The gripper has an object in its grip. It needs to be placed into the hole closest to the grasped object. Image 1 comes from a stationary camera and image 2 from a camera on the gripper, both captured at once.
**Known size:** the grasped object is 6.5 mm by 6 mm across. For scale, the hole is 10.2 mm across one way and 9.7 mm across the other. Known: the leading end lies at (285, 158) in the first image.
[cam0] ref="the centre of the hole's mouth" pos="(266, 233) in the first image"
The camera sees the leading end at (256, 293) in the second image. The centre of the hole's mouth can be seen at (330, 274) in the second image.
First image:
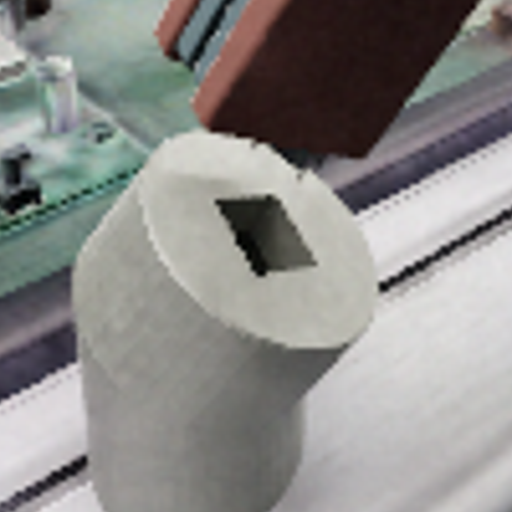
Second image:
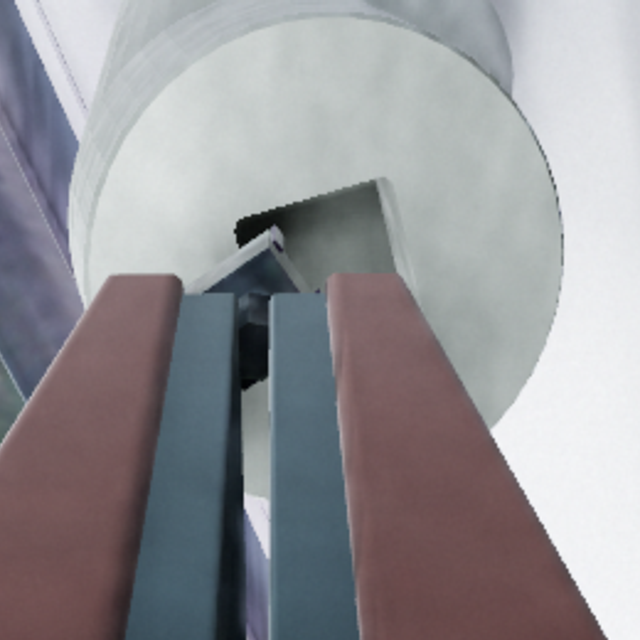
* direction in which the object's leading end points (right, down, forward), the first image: [-0.47, 0.82, 0.34]
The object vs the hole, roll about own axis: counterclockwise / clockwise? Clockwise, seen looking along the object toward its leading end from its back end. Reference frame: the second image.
counterclockwise
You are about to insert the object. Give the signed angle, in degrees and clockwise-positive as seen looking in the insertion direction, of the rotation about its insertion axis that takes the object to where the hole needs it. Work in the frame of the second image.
+20.5°
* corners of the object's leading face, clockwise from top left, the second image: (184, 288), (275, 224), (327, 299), (237, 360)
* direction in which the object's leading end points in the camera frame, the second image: [-0.04, -0.52, 0.85]
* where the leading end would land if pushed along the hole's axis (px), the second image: (241, 271)
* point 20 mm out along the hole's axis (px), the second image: (399, 356)
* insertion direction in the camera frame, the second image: [-0.19, -0.45, 0.87]
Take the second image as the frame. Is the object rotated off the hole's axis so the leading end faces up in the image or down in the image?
up
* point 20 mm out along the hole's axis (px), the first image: (369, 111)
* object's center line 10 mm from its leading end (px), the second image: (255, 348)
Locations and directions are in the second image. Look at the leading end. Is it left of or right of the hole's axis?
left
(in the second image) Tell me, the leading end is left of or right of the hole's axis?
left
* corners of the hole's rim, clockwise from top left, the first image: (213, 199), (276, 194), (319, 266), (255, 275)
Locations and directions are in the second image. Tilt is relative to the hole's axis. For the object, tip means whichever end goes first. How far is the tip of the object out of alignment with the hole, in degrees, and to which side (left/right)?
8.9 degrees, right
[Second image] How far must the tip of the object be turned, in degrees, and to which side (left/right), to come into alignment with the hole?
8.9 degrees, left
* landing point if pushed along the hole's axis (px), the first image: (256, 194)
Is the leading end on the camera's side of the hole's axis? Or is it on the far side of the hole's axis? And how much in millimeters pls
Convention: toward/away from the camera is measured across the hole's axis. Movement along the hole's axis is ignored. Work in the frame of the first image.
4 mm to the far side
